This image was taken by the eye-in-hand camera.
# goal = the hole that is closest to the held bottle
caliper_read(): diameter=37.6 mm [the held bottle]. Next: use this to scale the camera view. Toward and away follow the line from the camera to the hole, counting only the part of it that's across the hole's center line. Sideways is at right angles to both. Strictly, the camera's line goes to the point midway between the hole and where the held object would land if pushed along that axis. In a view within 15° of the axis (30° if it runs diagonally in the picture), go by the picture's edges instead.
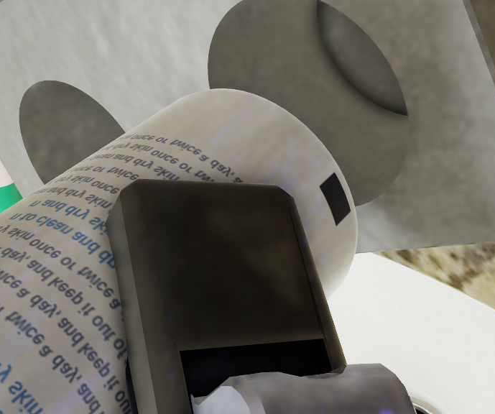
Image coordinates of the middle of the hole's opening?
(301, 106)
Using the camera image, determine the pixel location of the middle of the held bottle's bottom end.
(259, 193)
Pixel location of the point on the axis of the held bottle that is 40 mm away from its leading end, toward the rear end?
(78, 348)
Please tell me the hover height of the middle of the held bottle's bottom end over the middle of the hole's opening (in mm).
20.0 mm
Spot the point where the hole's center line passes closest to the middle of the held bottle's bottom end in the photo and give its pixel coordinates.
(231, 162)
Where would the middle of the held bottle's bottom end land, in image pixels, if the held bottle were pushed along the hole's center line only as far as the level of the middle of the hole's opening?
(326, 134)
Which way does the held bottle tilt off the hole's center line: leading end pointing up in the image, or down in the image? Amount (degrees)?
0°
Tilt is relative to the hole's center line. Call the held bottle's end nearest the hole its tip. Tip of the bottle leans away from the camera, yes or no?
Yes
